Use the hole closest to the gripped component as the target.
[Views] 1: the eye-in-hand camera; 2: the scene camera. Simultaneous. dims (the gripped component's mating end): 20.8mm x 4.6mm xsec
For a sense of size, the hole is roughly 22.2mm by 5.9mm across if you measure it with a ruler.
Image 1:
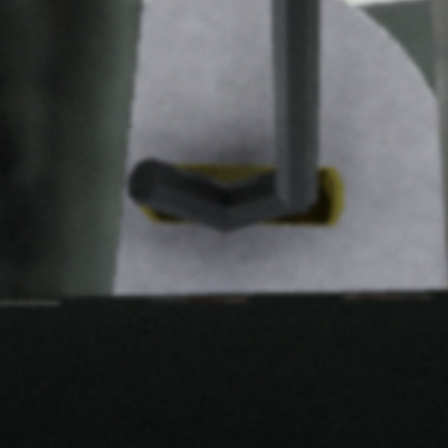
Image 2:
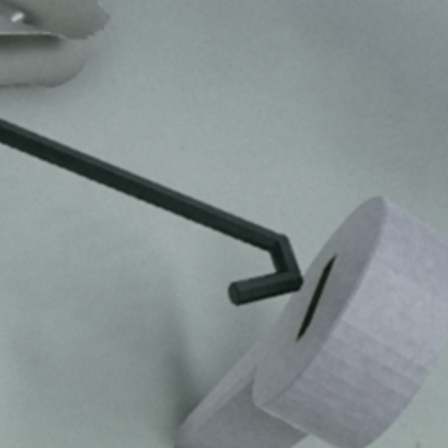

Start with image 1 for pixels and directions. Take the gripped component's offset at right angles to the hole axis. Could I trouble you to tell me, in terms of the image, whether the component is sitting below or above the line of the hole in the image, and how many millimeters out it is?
Below, 3 mm
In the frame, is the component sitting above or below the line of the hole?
Below
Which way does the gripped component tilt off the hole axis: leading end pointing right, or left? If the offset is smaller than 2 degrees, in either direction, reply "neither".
Right
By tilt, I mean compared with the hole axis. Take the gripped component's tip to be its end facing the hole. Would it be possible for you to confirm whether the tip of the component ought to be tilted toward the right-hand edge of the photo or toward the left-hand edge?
It ought to be tilted toward the left-hand edge.
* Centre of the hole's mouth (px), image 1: (240, 194)
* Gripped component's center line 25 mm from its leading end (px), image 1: (222, 133)
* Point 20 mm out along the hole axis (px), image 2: (233, 248)
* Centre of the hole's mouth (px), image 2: (316, 297)
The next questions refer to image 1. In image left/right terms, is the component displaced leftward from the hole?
Yes
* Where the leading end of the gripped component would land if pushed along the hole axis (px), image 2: (321, 295)
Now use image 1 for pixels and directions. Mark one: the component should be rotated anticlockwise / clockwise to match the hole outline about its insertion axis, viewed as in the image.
clockwise
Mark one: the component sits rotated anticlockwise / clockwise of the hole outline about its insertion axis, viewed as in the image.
anticlockwise
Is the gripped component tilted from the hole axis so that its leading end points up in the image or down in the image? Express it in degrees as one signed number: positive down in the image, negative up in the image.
10.3
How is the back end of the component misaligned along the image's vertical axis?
Tilted up
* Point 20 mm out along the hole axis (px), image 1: (243, 164)
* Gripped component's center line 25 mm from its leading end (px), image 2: (187, 238)
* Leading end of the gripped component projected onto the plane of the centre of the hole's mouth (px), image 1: (228, 221)
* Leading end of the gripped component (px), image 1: (229, 215)
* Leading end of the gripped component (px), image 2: (303, 284)
